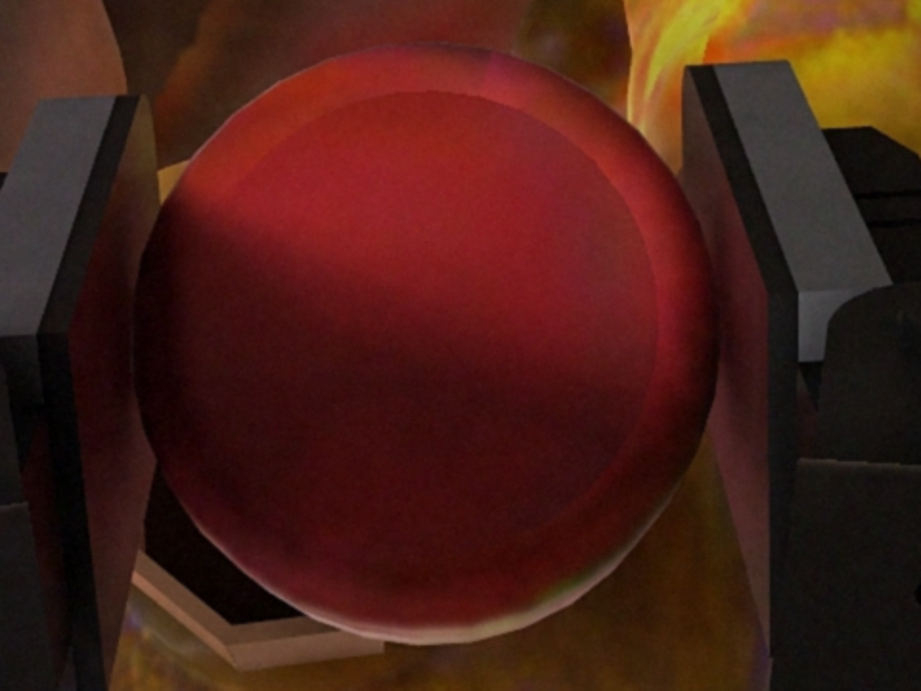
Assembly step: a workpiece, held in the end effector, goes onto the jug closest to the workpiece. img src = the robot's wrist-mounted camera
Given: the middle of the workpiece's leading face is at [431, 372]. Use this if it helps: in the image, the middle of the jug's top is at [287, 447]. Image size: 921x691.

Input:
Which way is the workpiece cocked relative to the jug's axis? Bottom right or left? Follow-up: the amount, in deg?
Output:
right, 1°
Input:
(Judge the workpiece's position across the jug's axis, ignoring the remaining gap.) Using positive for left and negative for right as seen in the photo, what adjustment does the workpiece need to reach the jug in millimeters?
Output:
+11.0 mm
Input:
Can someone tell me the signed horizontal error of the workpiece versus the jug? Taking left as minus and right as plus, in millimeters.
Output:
+11.0 mm
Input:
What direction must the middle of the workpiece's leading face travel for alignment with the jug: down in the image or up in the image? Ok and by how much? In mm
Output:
down, 0.6 mm
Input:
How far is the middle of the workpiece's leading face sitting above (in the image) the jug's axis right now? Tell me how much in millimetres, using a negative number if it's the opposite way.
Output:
0.6
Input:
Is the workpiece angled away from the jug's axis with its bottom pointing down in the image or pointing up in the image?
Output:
up
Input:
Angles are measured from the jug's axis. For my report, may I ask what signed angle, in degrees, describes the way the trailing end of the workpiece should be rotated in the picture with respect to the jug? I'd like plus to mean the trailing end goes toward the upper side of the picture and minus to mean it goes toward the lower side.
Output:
+5°
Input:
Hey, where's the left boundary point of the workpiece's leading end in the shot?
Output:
[168, 371]
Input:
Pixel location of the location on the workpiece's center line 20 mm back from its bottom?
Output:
[428, 323]
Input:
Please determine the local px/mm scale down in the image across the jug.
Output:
13.1
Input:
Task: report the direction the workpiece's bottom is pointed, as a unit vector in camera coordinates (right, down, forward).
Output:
[-0.02, 0.32, 0.95]
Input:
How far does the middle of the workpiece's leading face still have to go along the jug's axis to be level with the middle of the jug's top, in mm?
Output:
Hard to tell when looking along the axis: probably 14 to 33 mm. A look from the side would help.
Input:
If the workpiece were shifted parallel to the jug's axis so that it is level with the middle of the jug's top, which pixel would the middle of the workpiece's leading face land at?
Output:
[430, 441]
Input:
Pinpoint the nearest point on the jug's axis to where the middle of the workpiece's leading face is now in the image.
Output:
[269, 379]
